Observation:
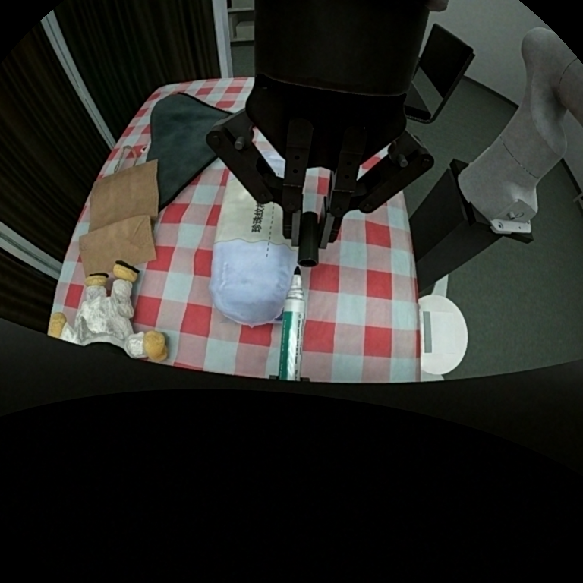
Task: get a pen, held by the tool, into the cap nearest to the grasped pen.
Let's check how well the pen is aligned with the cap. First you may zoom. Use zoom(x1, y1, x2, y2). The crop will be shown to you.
zoom(250, 220, 350, 320)
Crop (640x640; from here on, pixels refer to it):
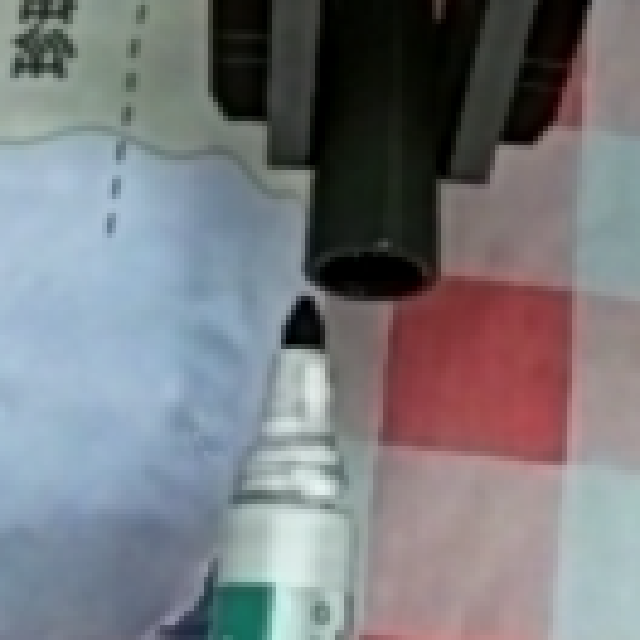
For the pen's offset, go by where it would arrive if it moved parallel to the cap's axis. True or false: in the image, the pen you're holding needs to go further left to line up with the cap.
False
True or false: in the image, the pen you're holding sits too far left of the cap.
True
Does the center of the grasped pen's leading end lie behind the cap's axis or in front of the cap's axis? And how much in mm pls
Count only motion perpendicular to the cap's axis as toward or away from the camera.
2.0 mm behind
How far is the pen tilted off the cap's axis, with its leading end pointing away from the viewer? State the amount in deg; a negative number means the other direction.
-5
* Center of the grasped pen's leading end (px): (306, 295)
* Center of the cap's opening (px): (371, 275)
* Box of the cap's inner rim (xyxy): [317, 253, 425, 297]
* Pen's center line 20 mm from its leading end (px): (294, 460)
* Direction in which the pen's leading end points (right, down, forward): [0.08, -0.97, 0.21]
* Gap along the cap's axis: 2.1 mm
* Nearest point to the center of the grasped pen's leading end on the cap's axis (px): (370, 292)
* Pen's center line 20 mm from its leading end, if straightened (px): (296, 456)
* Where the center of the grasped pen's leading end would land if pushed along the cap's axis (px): (307, 279)
